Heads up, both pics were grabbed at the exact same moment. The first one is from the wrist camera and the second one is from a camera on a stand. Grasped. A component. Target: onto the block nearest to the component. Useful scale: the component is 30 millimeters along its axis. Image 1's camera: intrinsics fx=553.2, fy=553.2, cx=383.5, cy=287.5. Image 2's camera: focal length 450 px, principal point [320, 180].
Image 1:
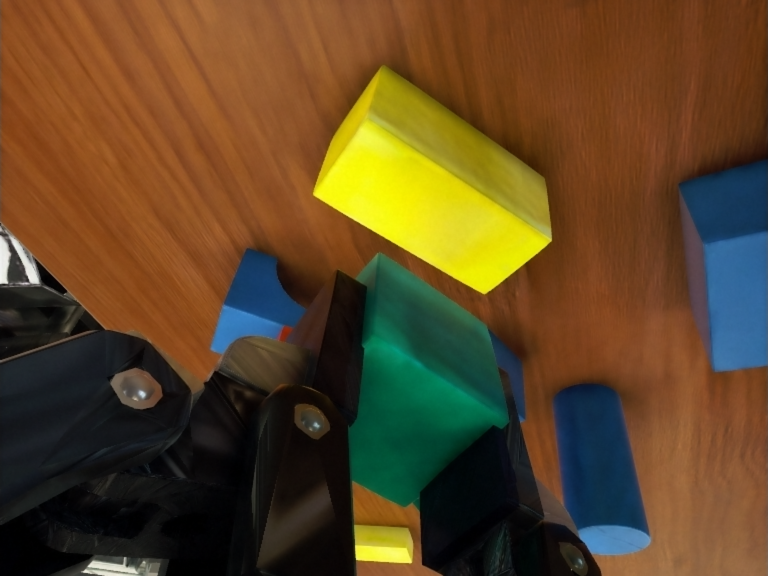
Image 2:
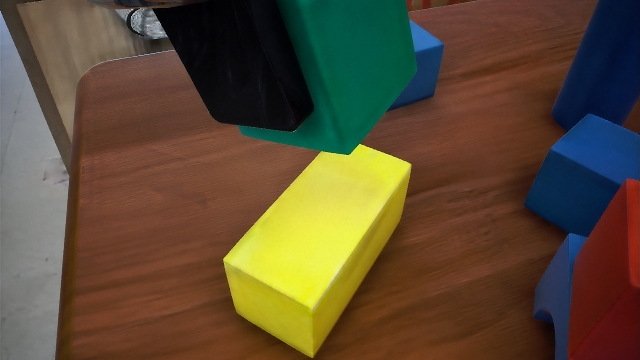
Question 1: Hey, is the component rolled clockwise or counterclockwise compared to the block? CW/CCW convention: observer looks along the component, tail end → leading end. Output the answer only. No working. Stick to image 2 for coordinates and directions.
clockwise
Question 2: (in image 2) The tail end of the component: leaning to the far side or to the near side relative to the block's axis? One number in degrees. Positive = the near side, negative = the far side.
-4
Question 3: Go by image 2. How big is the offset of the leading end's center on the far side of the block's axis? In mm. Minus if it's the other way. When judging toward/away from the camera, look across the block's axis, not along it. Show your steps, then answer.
Image 2: leading end at [329, 104], block at [326, 206]
Image 1: leading end at [393, 333], block at [433, 218]
Let g be the gap along the axis, d the offset away from image 2's camera, and s the offset to the right in image 2
s ≈ 0.5 mm
In image 2 it looks 21.9 mm out along the axis: 0.67 g + 0.74 d = 21.9
In image 1 it looks -6.6 mm across the axis (right is positive): 1.0 d - 0.05 s = -6.6
Solving: g = 39.9 mm, d = -6.6 mm
=> -6.6
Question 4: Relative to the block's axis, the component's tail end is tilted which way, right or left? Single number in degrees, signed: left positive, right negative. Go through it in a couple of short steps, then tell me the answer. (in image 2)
Leading end at [329, 104]
20 mm back along its center line: [300, 16]
If it were straight, that would be at [330, 14]
The difference has a component of 30.7 px left
At about 5.36 px/mm, that's 30.7 / 5.36 = 5.7 mm
Its tail end leans asin(5.7 / 20) = 17° that way, so its leading end points right
=> 17
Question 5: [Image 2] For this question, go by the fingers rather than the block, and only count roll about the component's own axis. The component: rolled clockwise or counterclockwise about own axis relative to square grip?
clockwise
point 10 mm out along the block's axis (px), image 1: [431, 243]
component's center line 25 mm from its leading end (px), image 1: [391, 412]
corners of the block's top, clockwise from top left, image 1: [366, 118], [554, 241], [484, 296], [310, 196]
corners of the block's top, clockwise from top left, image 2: [336, 134], [413, 163], [312, 310], [220, 258]
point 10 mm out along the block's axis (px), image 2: [326, 181]
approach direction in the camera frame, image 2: [0.01, 0.71, 0.70]
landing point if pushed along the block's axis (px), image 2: [328, 223]
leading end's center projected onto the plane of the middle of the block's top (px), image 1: [408, 217]
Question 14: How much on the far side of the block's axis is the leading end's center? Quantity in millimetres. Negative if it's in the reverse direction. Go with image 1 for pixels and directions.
0.4
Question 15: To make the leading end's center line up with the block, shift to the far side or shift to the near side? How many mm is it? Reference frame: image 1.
near side, 0.4 mm
